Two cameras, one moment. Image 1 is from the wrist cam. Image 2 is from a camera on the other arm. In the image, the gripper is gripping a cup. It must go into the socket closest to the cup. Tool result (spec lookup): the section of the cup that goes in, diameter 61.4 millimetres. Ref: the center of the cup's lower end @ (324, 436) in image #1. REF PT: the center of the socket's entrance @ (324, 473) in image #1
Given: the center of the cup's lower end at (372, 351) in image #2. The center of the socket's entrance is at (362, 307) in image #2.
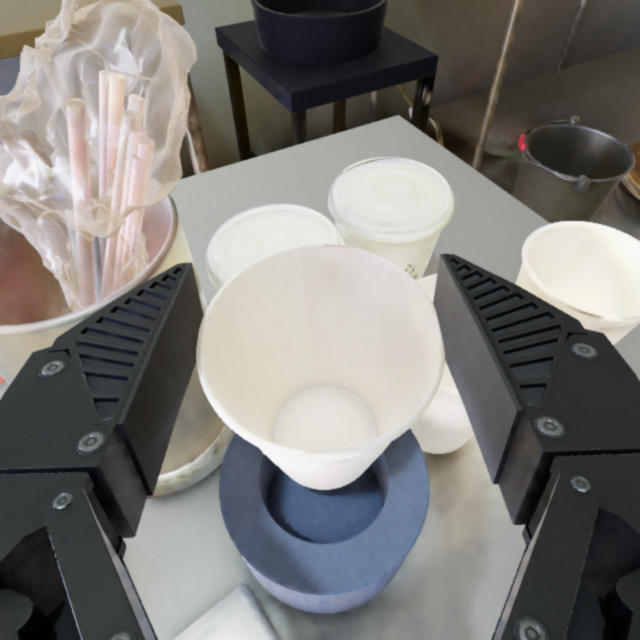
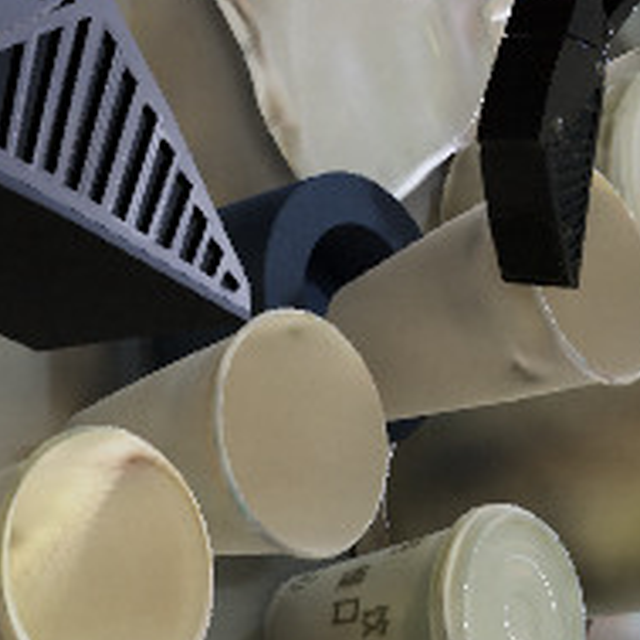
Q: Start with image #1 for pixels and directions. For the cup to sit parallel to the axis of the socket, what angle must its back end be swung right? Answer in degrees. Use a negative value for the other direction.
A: 1
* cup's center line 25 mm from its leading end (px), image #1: (323, 418)
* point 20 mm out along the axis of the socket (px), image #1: (323, 457)
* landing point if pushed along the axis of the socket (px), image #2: (363, 353)
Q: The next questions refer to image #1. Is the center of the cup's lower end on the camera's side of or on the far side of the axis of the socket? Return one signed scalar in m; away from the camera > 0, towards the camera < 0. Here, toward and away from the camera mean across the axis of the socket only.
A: 0.017
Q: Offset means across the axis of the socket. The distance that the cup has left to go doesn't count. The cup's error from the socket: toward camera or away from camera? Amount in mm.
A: Away from camera, 17 mm.
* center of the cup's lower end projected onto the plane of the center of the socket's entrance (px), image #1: (324, 440)
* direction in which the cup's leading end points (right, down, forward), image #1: [0.02, 0.55, 0.84]
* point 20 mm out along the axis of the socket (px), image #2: (403, 296)
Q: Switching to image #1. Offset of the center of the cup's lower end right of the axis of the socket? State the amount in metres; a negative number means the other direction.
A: 0.000
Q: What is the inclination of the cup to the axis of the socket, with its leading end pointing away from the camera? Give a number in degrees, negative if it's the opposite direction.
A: 6
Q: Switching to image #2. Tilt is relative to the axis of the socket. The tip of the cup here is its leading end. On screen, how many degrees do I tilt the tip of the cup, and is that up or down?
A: 6°, up
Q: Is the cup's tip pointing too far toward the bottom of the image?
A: Yes
